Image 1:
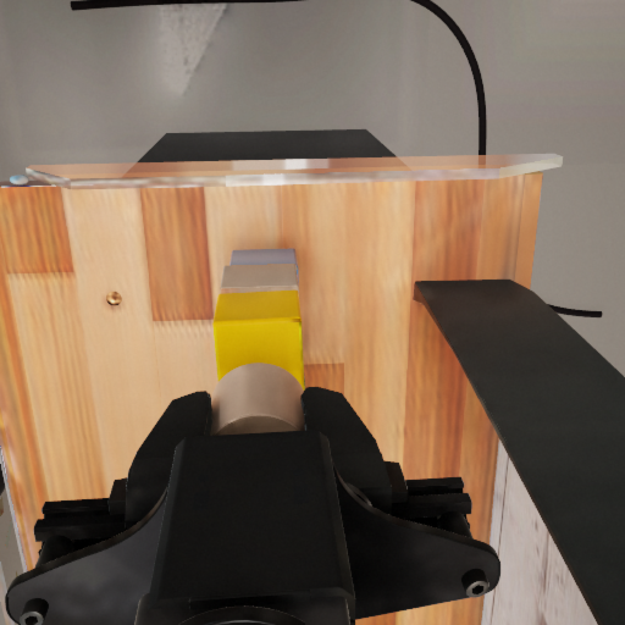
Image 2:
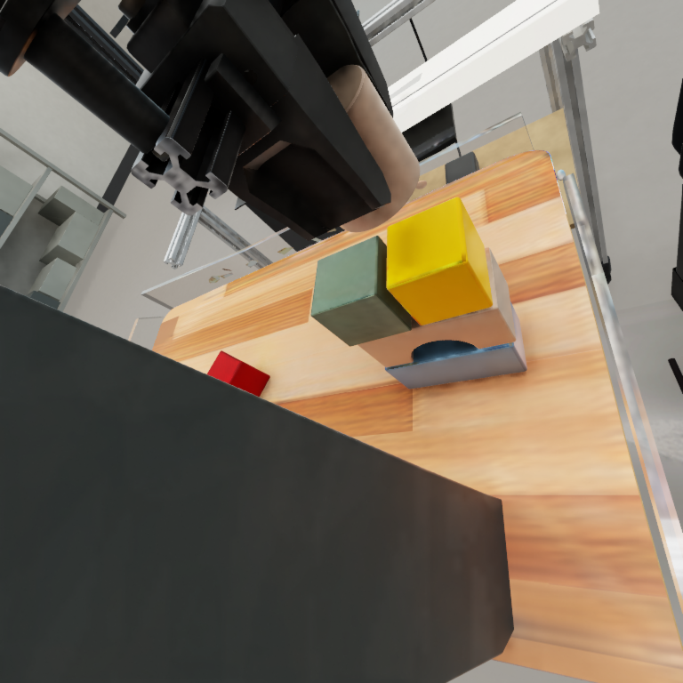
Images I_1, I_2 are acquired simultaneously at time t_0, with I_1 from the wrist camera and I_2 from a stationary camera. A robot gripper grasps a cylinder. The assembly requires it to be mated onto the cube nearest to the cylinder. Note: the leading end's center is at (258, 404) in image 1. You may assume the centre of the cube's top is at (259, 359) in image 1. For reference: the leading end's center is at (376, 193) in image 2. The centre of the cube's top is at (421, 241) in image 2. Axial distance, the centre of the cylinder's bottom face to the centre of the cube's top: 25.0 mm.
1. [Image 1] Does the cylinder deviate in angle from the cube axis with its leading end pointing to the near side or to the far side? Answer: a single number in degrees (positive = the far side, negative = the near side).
-1

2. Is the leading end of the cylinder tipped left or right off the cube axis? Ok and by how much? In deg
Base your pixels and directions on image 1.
Left, 1 deg

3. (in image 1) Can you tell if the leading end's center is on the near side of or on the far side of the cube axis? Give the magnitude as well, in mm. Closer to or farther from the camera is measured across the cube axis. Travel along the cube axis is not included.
Far side, 3.2 mm
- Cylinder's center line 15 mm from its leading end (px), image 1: (258, 431)
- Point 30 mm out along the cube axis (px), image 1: (259, 403)
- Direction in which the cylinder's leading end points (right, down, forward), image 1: [-0.07, -0.38, 0.92]
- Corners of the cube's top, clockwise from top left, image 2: (385, 225), (458, 193), (467, 260), (384, 289)
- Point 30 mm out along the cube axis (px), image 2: (377, 177)
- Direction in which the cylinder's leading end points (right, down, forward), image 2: [0.58, 0.42, 0.70]
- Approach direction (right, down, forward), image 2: [0.57, 0.43, 0.70]
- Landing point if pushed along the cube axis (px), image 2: (413, 243)
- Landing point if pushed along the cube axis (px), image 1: (259, 368)
